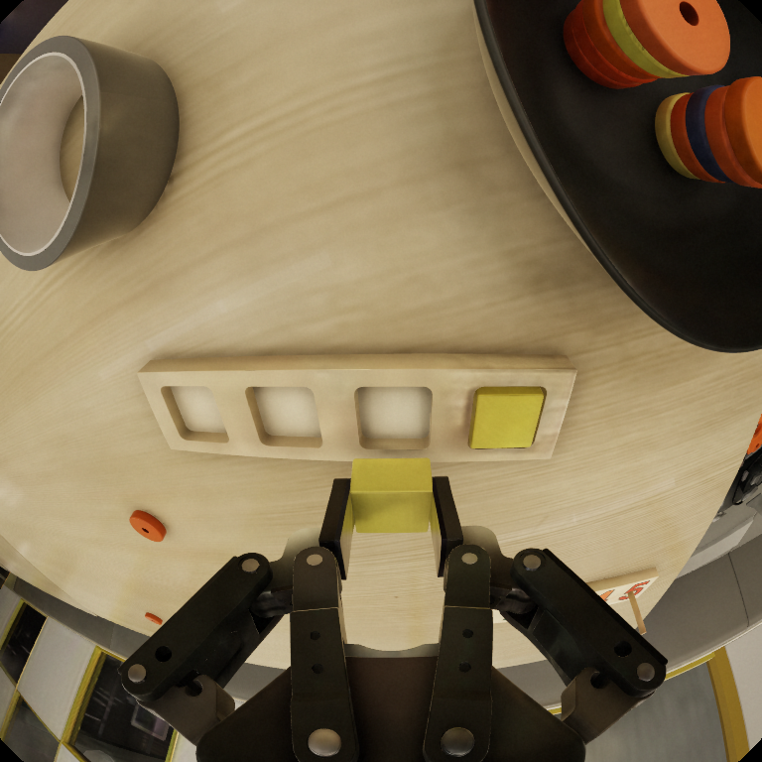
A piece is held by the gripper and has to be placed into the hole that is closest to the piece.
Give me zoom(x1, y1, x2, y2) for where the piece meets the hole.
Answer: zoom(300, 380, 490, 570)
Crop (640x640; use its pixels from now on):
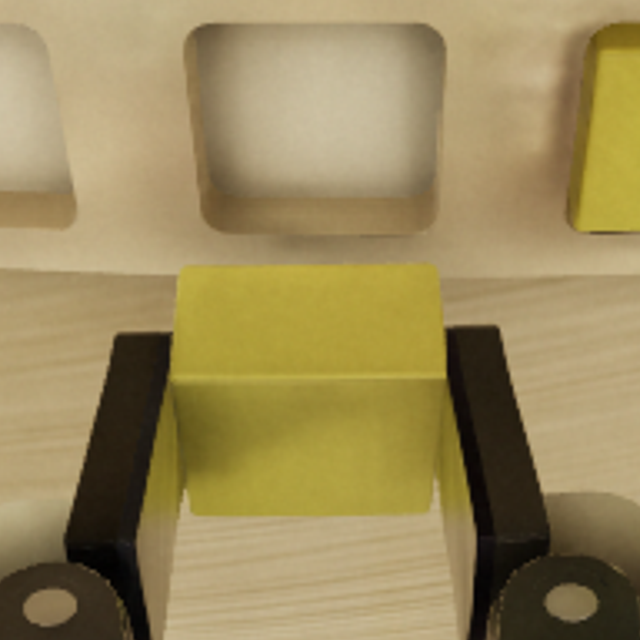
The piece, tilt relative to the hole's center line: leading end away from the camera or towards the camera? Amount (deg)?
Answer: Towards, 3°
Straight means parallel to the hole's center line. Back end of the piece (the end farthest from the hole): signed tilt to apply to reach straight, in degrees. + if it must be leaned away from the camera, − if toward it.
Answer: -3°
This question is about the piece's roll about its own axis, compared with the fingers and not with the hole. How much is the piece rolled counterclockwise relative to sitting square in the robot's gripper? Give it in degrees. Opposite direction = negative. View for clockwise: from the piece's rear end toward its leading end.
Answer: -1
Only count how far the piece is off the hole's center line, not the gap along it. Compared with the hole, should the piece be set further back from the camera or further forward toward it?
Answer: Further forward
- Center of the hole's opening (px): (316, 137)
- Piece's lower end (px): (309, 340)
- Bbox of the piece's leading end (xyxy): [178, 258, 438, 409]
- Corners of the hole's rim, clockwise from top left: (179, 23), (446, 22), (438, 236), (203, 235)
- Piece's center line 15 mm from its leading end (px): (309, 438)
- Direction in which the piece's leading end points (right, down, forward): [0.01, -0.59, 0.81]
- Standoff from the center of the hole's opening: 23.2 mm
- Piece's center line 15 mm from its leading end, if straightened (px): (302, 434)
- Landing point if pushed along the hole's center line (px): (317, 217)
